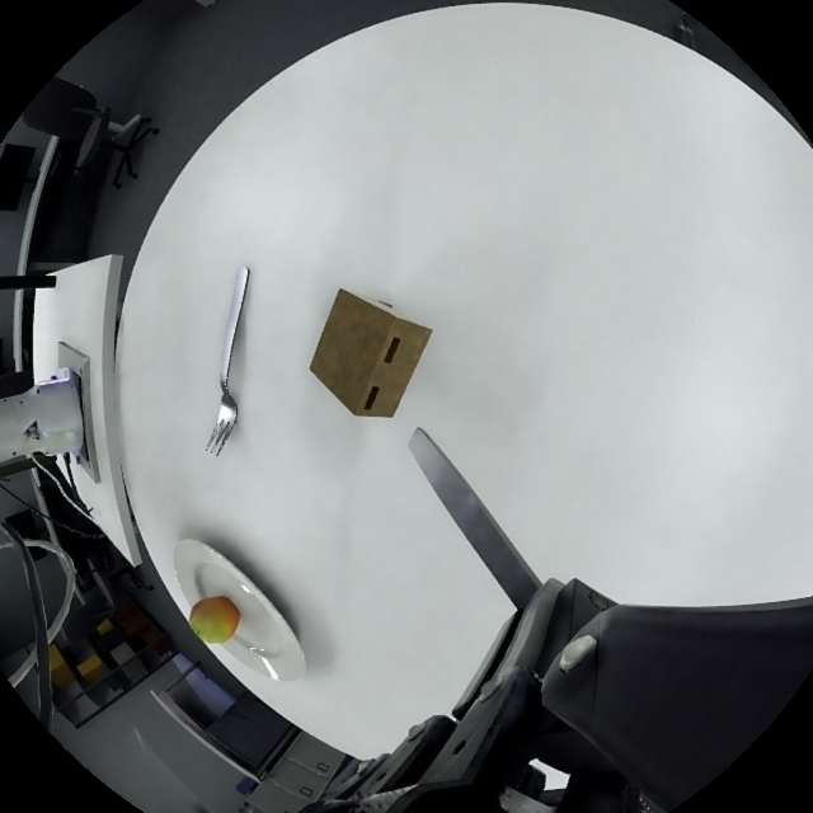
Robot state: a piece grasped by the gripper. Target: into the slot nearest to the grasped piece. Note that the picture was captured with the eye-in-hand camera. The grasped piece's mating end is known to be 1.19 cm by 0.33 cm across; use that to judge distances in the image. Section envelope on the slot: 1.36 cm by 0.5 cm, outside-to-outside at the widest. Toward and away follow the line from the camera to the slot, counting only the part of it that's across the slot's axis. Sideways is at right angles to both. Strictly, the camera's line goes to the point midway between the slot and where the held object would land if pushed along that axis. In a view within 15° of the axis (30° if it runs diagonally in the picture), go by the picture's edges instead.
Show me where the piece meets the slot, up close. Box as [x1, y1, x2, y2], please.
[330, 350, 510, 530]
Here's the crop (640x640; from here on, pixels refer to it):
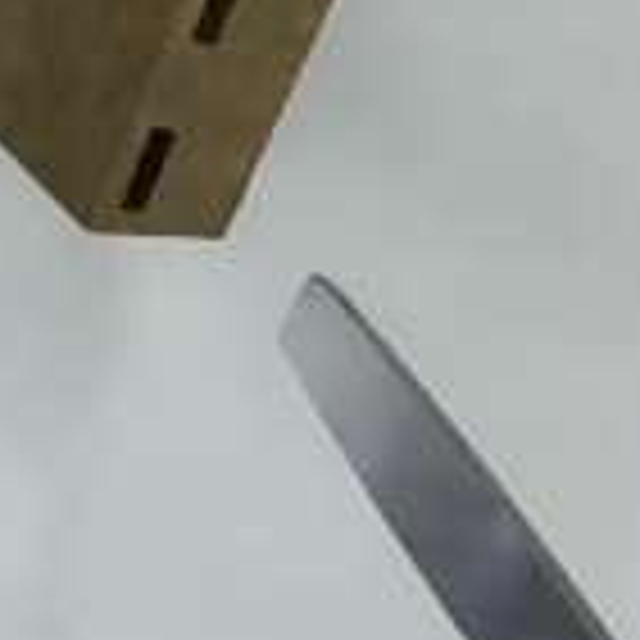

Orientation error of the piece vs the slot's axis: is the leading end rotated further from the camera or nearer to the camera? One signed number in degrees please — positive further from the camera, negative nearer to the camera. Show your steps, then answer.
If it were straight, the piece would be seen about 57° from end-on
It's seen about 38° from end-on
Its rear end leans 57 - 38 = 19° nearer to the camera, so its leading end points further from the camera
=> 19

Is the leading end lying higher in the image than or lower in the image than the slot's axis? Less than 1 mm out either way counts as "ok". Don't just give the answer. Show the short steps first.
Leading end at (302, 307), slot at (147, 170)
Gap along the axis ≈ 34.8 mm
Pushed straight in, it lands at (147, 171)
Its miss has a component of 0.8 px toward the bottom of the picture
Scale that way ≈ 7.01 px/mm
Offset = 0.8 / 7.01 = 0.1 mm
=> ok

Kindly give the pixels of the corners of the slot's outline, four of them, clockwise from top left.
(152, 126), (178, 130), (143, 212), (117, 210)

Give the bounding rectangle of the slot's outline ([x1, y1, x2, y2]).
[117, 126, 178, 212]

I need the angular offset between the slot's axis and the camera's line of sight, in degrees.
47 deg

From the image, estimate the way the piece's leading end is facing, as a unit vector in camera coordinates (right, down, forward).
[-0.34, -0.43, 0.84]

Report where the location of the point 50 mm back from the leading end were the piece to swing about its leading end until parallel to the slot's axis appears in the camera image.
(602, 567)
